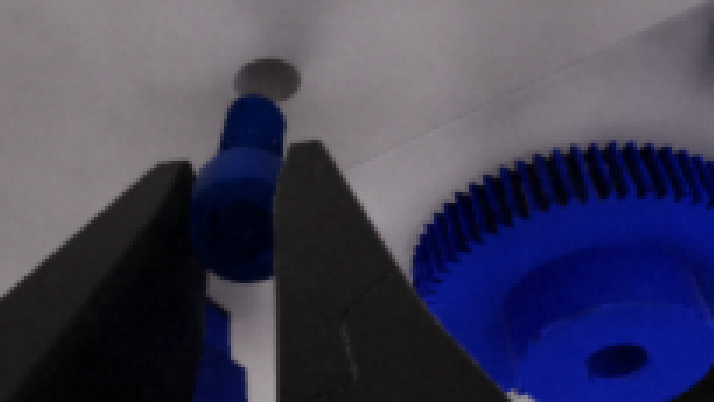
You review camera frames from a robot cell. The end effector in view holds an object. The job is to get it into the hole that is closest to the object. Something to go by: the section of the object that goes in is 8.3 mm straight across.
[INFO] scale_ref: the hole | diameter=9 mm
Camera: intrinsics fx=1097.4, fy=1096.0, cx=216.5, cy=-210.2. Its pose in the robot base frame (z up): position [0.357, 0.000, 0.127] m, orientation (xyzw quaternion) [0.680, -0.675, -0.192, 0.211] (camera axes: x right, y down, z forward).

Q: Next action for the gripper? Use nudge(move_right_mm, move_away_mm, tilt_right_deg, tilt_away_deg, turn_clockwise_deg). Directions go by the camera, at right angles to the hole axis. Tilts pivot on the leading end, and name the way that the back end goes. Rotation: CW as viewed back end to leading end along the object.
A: nudge(2.0, -0.1, 5, 26, 0)
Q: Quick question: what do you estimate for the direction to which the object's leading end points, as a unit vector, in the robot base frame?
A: [-0.43, -0.12, -0.89]
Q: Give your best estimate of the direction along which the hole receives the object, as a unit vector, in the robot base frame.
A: [0.00, 0.00, -1.00]
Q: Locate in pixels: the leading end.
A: [255, 122]
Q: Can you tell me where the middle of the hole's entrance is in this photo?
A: [267, 83]
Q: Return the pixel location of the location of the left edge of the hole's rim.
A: [234, 85]
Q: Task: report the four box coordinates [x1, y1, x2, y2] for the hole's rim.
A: [235, 60, 300, 105]
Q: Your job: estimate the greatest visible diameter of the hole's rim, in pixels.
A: 65 px
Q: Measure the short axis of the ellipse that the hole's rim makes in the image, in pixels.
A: 45 px
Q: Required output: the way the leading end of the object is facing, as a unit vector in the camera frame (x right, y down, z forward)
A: [0.09, -0.13, 0.99]
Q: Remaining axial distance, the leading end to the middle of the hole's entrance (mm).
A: 6.6 mm
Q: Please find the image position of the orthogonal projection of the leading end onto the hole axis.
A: [270, 121]
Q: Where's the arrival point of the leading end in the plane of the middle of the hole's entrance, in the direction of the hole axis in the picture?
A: [253, 85]
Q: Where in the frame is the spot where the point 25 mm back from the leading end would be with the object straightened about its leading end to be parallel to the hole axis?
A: [267, 294]
